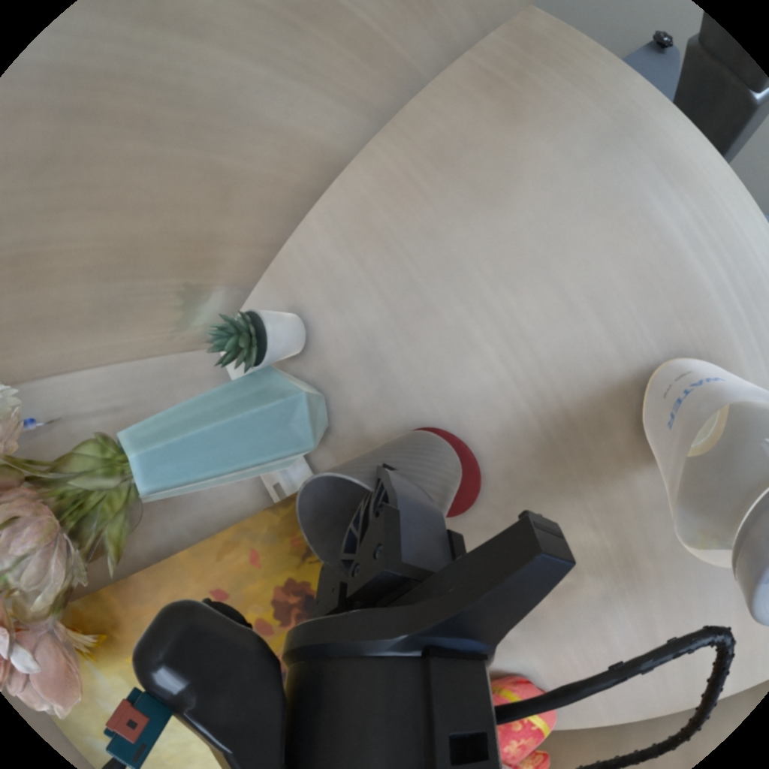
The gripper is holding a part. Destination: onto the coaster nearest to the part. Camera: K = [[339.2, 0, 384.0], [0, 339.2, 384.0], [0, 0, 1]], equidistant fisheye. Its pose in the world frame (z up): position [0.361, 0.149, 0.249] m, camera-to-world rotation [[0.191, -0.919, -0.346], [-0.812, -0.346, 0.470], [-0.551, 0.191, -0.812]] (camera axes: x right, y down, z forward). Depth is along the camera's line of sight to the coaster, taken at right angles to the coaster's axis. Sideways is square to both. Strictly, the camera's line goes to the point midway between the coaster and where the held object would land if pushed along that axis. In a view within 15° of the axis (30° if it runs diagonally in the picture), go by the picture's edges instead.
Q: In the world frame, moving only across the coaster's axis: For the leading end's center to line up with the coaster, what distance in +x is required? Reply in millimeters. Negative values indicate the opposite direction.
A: -19.2

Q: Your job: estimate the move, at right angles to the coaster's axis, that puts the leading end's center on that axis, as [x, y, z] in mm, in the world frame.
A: [-19.2, -2.1, 0.0]

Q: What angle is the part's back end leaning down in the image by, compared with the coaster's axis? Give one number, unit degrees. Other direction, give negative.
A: 3

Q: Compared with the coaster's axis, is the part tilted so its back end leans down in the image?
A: Yes

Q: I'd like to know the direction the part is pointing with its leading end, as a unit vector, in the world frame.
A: [0.02, 0.05, -1.00]

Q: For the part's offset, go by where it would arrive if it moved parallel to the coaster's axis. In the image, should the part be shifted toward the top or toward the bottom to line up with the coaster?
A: Toward the bottom

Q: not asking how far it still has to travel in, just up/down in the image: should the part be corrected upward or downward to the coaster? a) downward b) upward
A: a

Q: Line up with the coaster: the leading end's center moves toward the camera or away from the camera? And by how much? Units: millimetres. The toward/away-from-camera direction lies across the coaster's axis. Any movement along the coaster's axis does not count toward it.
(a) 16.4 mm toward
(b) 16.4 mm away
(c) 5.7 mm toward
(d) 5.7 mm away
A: b

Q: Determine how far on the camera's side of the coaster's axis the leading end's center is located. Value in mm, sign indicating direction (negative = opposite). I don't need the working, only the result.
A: 16.4

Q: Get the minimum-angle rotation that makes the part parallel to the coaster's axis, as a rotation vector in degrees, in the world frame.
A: [-3, 1, 0]

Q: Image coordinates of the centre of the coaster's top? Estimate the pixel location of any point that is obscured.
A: (432,475)

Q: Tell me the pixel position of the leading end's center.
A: (425,466)

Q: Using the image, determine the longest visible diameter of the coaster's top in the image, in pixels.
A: 98 px

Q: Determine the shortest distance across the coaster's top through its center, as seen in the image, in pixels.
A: 81 px

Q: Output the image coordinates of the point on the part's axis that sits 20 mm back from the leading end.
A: (414,477)

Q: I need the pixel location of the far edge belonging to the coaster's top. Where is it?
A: (404,499)

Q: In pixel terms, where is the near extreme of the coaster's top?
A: (465,446)

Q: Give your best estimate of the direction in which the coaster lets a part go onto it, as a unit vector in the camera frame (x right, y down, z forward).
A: [0.55, -0.19, 0.81]

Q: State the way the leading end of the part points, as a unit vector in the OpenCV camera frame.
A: [0.51, -0.23, 0.83]

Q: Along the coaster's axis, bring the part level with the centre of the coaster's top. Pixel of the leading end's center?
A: (436,456)

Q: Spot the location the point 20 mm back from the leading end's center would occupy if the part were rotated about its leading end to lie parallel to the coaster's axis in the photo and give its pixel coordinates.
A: (413,476)
